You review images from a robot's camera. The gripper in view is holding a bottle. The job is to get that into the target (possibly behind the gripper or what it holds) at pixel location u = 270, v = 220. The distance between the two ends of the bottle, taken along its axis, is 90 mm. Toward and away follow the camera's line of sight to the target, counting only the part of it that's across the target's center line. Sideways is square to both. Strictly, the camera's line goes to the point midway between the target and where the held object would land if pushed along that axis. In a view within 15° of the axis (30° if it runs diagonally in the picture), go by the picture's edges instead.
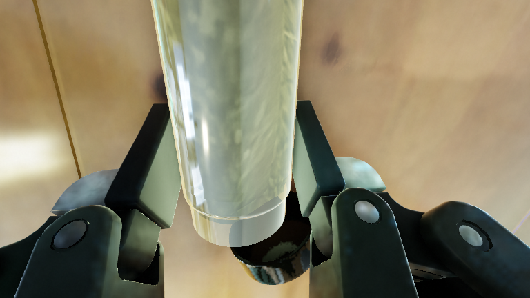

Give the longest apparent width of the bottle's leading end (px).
93
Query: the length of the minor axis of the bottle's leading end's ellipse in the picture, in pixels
61
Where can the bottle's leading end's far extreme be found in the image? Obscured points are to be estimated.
(232,185)
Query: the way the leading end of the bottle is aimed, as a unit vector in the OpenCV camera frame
[-0.01, 0.94, 0.35]
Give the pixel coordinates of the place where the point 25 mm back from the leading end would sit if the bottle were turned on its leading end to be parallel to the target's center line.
(215,162)
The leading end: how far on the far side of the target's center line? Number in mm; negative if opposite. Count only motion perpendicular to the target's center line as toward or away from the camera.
0
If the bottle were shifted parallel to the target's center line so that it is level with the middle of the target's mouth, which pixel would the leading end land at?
(252,231)
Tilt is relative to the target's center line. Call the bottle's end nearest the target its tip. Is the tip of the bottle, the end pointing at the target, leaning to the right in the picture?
No
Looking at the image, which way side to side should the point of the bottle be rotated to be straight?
Right
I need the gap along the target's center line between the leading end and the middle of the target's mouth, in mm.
15
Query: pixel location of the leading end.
(240,208)
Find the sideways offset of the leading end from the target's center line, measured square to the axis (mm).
10
